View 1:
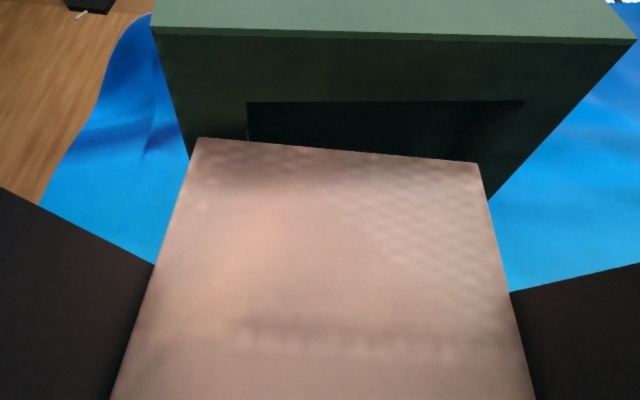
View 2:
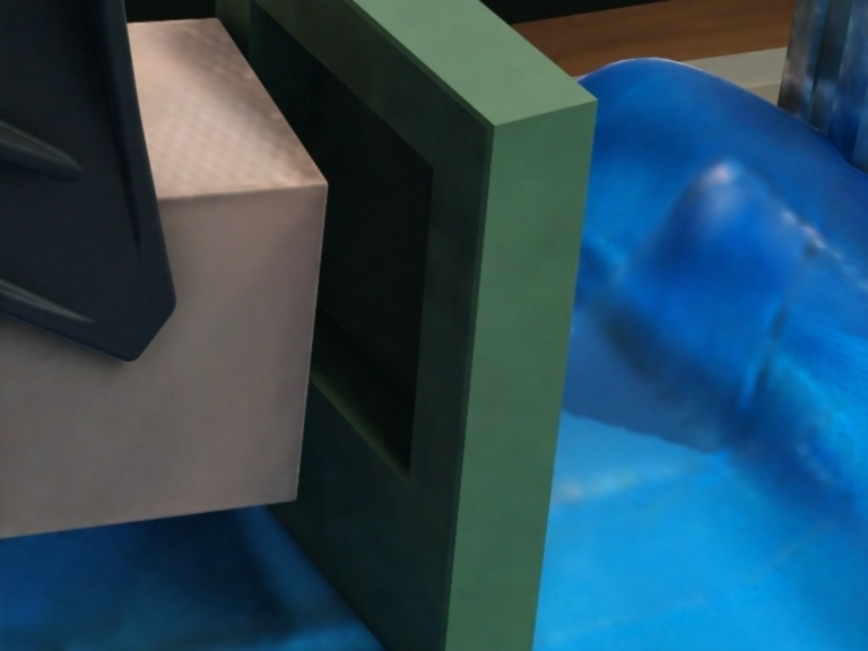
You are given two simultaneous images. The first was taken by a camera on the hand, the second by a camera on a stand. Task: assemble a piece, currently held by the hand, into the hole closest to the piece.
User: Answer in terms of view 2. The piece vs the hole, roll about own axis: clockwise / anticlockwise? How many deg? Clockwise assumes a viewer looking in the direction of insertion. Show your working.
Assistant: Across its leading end, its midline runs from (244,404) to (271,94)
Matched to the hole, that would run from (243,402) to (272,96)
So it's rolled about 1° anticlockwise
Final answer: 1° anticlockwise
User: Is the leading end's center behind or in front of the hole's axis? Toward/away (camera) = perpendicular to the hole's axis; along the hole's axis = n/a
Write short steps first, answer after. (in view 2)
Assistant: View 2: leading end at (257,255), hole at (328,240)
View 1: leading end at (325,224), hole at (362,185)
Let g be the gap along the axis, d the offset away from view 2's camera, and s the offset downward in view 2
s ≈ -0.6 mm
In view 2 it looks 12.1 mm out along the axis: 0.9 g + 0.43 d = 12.1
In view 1 it looks -11.7 mm across the axis (right is positive): -0.95 d + 0.33 s = -11.7
Solving: g = 7.7 mm, d = 12.1 mm
Final answer: behind
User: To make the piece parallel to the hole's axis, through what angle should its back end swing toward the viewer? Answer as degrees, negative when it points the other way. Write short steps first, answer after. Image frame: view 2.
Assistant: If it were straight, the piece would be seen about 66° from end-on
It's seen about 73° from end-on
Its back end leans 73 - 66 = 7° away from the viewer, so its leading end points toward the viewer
Final answer: 7
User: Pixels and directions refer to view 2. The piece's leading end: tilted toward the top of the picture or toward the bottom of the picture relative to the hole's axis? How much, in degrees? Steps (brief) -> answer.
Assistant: Leading end at (257,255)
10 mm back along its center line: (199,260)
If it were straight, that would be at (203,269)
The difference has a component of 9.3 px toward the top of the picture
At about 6.08 px/mm, that's 9.3 / 6.08 = 1.5 mm
Its back end leans asin(1.5 / 10) = 9° that way, so its leading end points toward the bottom of the picture
Final answer: 9° down
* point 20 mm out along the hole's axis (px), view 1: (376,254)
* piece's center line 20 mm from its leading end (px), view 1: (321,296)
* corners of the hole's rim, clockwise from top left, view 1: (243,101), (526,100), (426,231), (255,241)
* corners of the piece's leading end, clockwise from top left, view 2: (218,14), (329,182), (297,502), (196,316)
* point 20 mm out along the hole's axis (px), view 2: (219,269)
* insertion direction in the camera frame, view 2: [0.86, -0.25, 0.45]
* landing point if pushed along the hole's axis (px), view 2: (297,244)
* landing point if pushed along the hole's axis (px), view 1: (322,200)
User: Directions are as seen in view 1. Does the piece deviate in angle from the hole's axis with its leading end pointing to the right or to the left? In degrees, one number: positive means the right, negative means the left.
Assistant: 9
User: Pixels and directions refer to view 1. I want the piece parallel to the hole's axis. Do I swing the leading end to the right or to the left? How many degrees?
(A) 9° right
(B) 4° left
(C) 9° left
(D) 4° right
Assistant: C
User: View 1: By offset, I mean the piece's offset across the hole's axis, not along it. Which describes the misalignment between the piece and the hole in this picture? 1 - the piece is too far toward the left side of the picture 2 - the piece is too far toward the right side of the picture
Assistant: 1
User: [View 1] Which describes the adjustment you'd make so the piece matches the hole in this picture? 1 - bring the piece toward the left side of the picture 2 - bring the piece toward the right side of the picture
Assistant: 2
